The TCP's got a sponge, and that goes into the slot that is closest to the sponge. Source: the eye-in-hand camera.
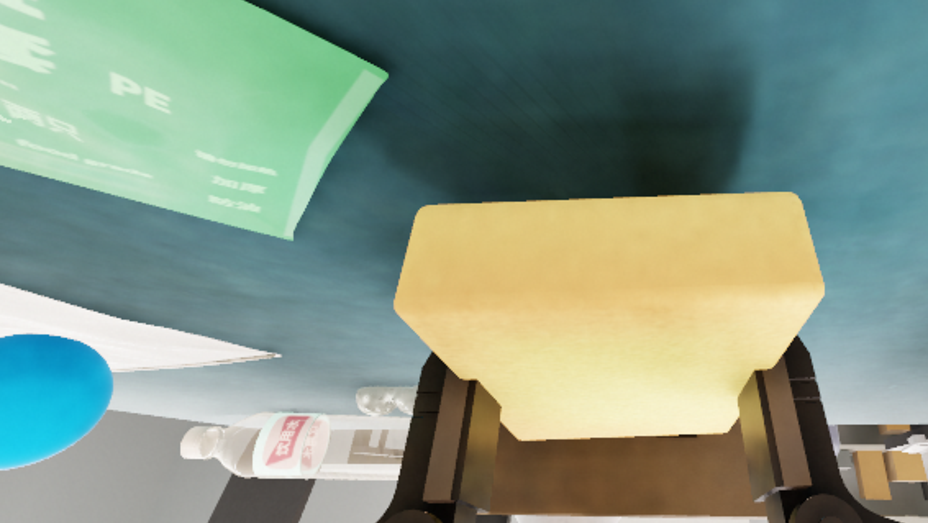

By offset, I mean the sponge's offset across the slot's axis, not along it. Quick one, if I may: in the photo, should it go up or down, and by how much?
Up, 5.6 mm

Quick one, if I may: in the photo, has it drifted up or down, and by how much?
Down, 5.6 mm

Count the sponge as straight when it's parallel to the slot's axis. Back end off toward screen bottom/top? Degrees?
Toward screen top, 5°

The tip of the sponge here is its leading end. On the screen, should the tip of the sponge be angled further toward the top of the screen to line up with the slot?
Yes

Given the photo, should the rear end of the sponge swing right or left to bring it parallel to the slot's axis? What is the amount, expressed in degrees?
0°

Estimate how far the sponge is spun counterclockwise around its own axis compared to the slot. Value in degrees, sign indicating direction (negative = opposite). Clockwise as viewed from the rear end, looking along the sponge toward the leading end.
+3

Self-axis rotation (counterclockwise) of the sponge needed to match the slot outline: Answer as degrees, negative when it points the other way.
-3
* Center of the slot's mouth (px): [609, 401]
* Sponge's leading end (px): [622, 404]
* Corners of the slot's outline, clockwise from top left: [520, 368], [701, 369], [705, 437], [512, 435]
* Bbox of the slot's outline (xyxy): [512, 368, 705, 437]
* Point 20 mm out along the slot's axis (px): [605, 392]

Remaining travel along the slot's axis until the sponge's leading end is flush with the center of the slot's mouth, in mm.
Unclear when looking along the axis: roughly 21 to 42 mm. A look from the side would help.
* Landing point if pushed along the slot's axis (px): [625, 417]
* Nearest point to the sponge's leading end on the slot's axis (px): [603, 386]
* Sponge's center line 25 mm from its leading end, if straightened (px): [618, 390]
